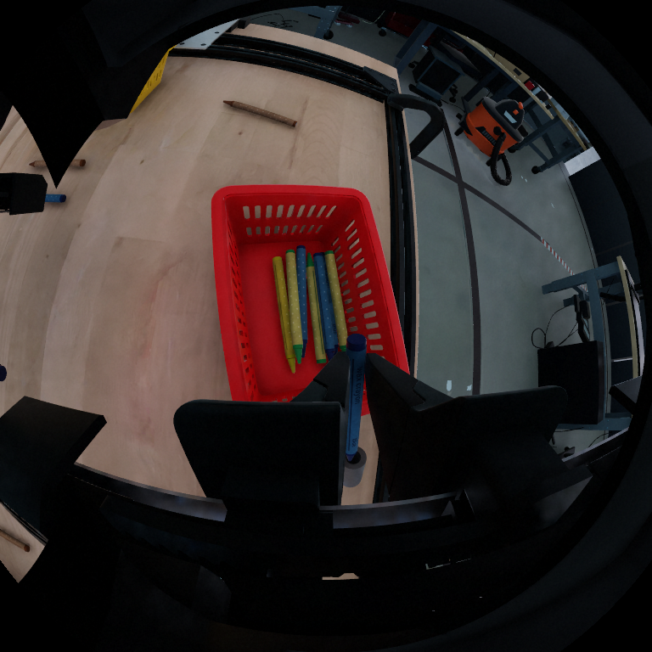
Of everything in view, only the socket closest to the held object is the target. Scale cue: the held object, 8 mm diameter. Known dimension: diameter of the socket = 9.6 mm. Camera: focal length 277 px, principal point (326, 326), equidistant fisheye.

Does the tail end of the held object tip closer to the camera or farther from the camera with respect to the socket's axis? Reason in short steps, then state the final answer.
Leading end at (349, 460)
50 mm back along its center line: (353, 409)
If it were straight, that would be at (354, 419)
The difference has a component of 9.4 px farther from the camera
At about 1.78 px/mm, that's 9.4 / 1.78 = 5.3 mm
Its tail end leans asin(5.3 / 50) = 6° that way, so its leading end points closer to the camera
=> Farther
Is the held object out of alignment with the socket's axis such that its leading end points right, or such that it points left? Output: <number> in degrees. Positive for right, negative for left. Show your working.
Leading end at (349, 460)
50 mm back along its center line: (353, 409)
If it were straight, that would be at (354, 419)
The difference has a component of 2.7 px left
At about 2.13 px/mm, that's 2.7 / 2.13 = 1.3 mm
Its tail end leans asin(1.3 / 50) = 1° that way, so its leading end points right
=> 1
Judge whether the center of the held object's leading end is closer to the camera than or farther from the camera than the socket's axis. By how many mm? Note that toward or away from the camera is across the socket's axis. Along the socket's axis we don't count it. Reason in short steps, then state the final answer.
Leading end at (349, 460), socket at (353, 457)
Gap along the axis ≈ 1.8 mm
Pushed straight in, it lands at (349, 461)
Its miss has a component of 4.2 px closer to the camera
Scale that way ≈ 1.44 px/mm
Offset = 4.2 / 1.44 = 2.9 mm
=> Closer, 2.9 mm
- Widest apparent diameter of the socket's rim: 15 px
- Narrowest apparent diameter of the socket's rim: 14 px
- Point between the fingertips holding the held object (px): (354, 361)
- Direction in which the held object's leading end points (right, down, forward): [0.03, 0.83, 0.55]
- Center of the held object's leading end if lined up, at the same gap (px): (353, 456)
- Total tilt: 6 degrees
